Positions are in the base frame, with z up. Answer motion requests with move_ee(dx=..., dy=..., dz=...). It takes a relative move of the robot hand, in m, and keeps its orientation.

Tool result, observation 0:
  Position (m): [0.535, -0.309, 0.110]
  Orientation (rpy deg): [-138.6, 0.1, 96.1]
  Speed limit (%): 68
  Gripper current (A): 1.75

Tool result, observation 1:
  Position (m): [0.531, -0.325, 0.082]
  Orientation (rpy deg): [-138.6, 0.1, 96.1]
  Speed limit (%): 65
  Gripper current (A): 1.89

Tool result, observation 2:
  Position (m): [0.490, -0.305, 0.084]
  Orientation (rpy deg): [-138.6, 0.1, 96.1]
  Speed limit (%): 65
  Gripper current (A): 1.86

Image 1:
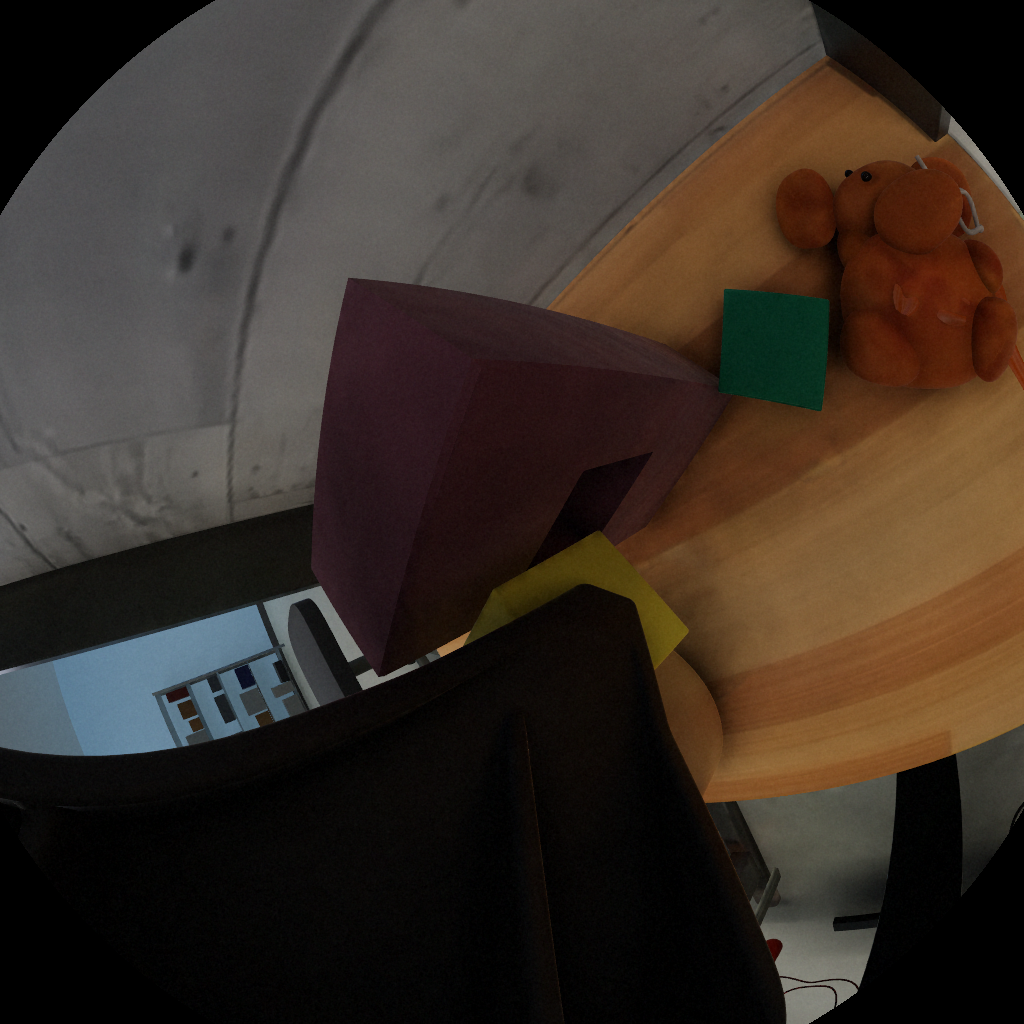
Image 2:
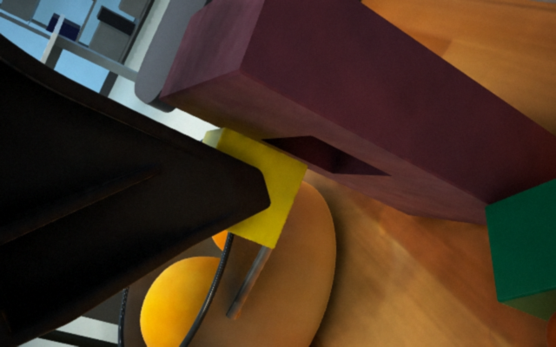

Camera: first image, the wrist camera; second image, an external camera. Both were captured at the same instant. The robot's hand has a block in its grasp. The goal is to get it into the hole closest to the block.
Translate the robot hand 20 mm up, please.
move_ee(dx=0.000, dy=0.000, dz=0.020)

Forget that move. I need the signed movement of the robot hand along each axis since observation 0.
[-0.045, 0.004, -0.026]
